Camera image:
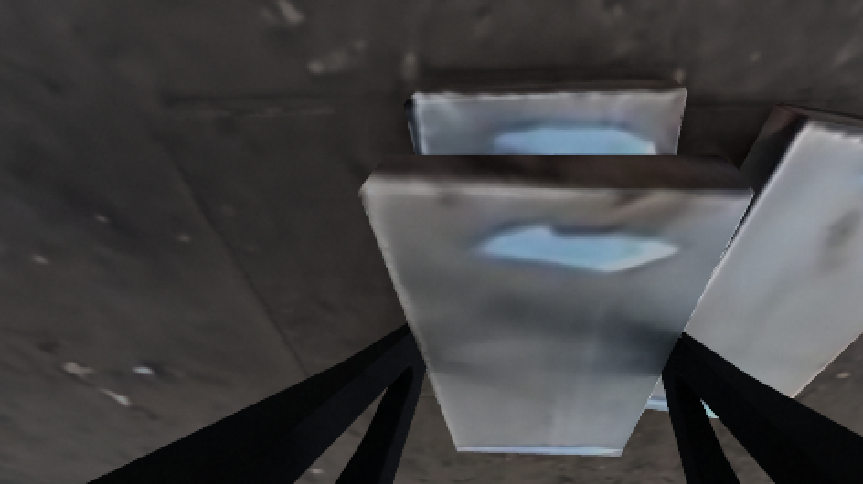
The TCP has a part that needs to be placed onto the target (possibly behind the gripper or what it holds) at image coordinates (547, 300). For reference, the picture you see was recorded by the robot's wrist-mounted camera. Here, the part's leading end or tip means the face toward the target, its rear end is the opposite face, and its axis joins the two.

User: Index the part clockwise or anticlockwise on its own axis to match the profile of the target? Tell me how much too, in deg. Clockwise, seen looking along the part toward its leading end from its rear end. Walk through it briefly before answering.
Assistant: Across its leading end, its midline runs from (435, 335) to (650, 342)
Matched to the target, that would run from (436, 338) to (651, 339)
So it's rolled about 3° clockwise
Answer: Anticlockwise, 3°
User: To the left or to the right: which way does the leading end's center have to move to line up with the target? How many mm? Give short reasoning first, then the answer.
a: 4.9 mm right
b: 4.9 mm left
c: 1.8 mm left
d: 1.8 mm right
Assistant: Leading end at (542, 338), target at (547, 300)
Gap along the axis ≈ 14.8 mm
Pushed straight on, it lands at (542, 307)
Its miss has a component of 4.6 px to the left
Scale that way ≈ 2.54 px/mm
Offset = 4.6 / 2.54 = 1.8 mm
Answer: d
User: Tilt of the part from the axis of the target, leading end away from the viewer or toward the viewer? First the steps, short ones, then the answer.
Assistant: Leading end at (542, 338)
10 mm back along its center line: (541, 365)
If it were straight, that would be at (542, 363)
The difference has a component of 2.1 px away from the viewer
At about 1.78 px/mm, that's 2.1 / 1.78 = 1.2 mm
Its rear end leans asin(1.2 / 10) = 7° that way, so its leading end points toward the viewer
Answer: Toward
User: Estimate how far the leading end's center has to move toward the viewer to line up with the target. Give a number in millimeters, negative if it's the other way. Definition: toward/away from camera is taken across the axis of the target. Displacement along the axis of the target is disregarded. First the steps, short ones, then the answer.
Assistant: Leading end at (542, 338), target at (547, 300)
Gap along the axis ≈ 14.8 mm
Pushed straight on, it lands at (542, 307)
Its miss has a component of 7.0 px away from the viewer
Scale that way ≈ 1.78 px/mm
Offset = 7.0 / 1.78 = 3.9 mm
Answer: +3.9
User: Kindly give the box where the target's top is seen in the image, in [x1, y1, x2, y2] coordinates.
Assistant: [393, 88, 690, 408]
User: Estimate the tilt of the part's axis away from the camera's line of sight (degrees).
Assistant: 59°
